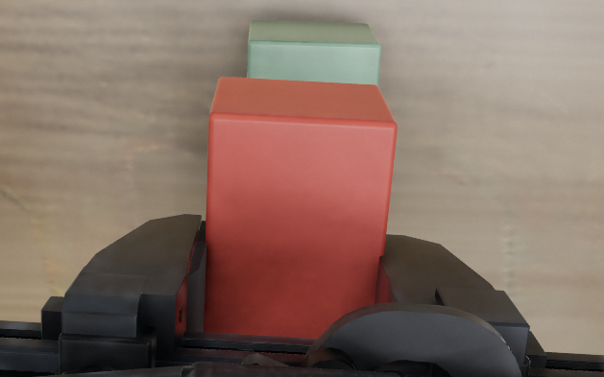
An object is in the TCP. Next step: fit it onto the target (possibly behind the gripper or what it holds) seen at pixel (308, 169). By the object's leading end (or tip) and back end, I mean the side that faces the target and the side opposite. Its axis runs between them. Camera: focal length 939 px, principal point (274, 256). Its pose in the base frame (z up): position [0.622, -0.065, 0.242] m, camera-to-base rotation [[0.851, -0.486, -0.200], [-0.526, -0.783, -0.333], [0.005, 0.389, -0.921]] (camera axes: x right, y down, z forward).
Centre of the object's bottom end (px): (289, 230)
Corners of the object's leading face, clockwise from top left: (218, 75), (379, 83), (351, 366), (209, 360)
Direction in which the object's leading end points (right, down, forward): [0.00, -0.38, 0.93]
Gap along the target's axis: 38.5 mm
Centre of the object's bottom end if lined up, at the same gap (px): (316, 228)
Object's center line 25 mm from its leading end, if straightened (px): (292, 282)
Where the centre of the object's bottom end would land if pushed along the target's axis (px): (286, 170)

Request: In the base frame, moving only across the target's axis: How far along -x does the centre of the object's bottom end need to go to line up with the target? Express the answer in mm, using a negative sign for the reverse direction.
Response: -4.8

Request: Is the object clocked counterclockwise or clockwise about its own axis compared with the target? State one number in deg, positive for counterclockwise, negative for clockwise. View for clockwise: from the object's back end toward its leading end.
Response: -1

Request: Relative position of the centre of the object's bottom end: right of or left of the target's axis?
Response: Left

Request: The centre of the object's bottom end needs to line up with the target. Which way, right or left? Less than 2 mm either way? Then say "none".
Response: Right

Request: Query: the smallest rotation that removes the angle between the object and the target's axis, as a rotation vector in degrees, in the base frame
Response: [1, 0, 0]

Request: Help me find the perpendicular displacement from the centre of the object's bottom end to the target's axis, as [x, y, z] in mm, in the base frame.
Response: [4.8, -2.5, 0.0]

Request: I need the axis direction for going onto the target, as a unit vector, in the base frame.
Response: [0.00, 0.00, -1.00]
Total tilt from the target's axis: 1°
